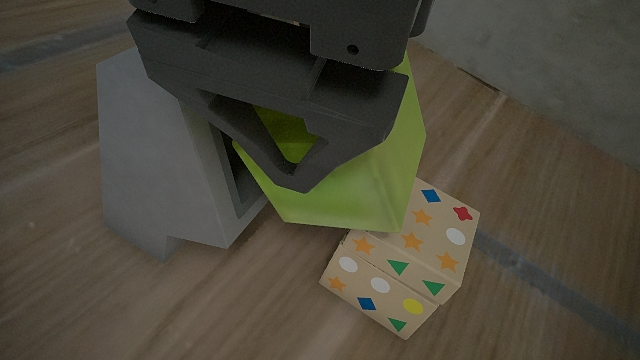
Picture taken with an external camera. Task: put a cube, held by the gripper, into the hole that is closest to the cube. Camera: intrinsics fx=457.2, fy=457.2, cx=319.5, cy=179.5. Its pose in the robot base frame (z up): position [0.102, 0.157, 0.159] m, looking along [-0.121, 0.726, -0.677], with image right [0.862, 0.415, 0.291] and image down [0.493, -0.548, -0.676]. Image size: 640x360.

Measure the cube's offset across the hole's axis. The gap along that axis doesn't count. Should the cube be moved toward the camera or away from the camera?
toward the camera

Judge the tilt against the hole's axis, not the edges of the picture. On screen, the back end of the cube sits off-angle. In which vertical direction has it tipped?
Up

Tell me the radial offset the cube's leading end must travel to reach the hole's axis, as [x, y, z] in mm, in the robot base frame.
[-4.9, 0.0, 9.3]

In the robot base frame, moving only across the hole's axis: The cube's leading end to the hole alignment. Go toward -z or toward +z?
+z

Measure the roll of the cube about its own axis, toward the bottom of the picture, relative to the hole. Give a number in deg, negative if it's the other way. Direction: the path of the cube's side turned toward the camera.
18

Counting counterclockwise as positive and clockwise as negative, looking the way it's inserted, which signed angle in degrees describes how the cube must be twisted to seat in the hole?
-18°

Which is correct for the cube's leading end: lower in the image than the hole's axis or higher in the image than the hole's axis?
Lower

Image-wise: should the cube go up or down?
Up

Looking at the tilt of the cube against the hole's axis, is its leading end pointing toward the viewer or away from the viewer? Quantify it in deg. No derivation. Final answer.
Away, 2 degrees

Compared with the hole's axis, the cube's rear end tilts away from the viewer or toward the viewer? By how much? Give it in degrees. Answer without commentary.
Toward, 2 degrees

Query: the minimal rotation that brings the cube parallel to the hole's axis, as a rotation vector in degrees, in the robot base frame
[0, 5, -1]

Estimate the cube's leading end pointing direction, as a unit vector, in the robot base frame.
[-0.84, -0.01, -0.54]

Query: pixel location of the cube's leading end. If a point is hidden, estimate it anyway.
[282, 138]

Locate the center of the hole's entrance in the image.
[263, 117]

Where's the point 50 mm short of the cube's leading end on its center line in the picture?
[386, 139]

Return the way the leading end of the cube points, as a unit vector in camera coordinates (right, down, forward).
[-0.89, -0.05, 0.46]

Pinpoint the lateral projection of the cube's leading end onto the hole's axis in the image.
[278, 118]

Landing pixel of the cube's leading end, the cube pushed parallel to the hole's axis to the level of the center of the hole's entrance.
[267, 137]
